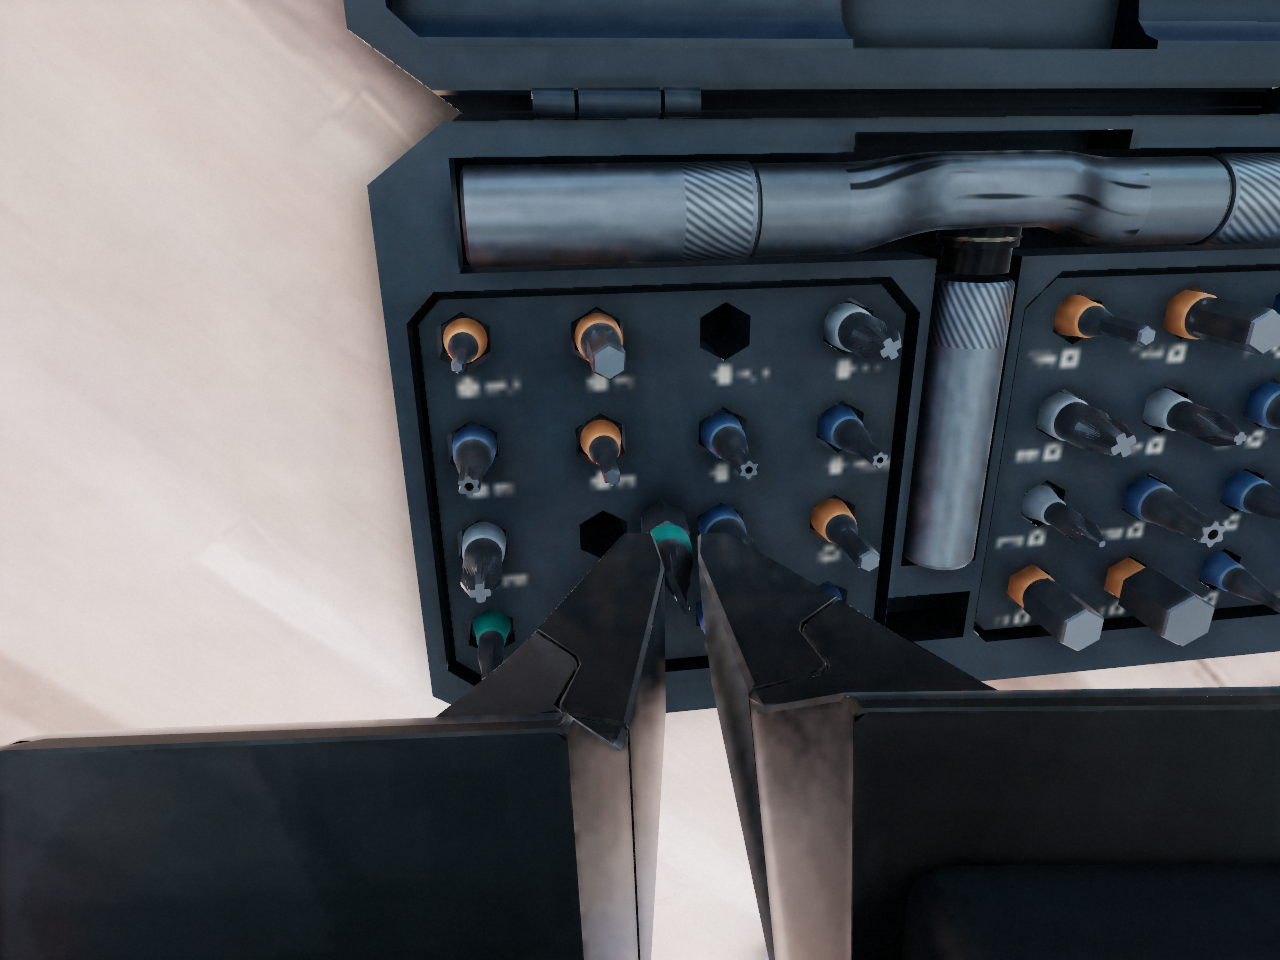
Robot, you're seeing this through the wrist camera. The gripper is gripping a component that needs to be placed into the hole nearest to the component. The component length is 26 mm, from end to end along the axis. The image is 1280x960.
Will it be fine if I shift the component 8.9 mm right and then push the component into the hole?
No. That move goes the wrong way. Tilt the component's back end 3.5° right and 7.0° to the far side, pivoting on its leading end. Shift the component 8.9 mm left. Then push it straight in.
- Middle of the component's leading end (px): (662, 523)
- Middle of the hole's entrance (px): (603, 535)
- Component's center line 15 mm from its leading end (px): (670, 560)
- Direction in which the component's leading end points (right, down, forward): [-0.05, -0.27, 0.96]
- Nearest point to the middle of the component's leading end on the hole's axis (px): (604, 539)
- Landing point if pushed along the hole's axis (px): (660, 519)
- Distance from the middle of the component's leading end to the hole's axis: 8.9 mm
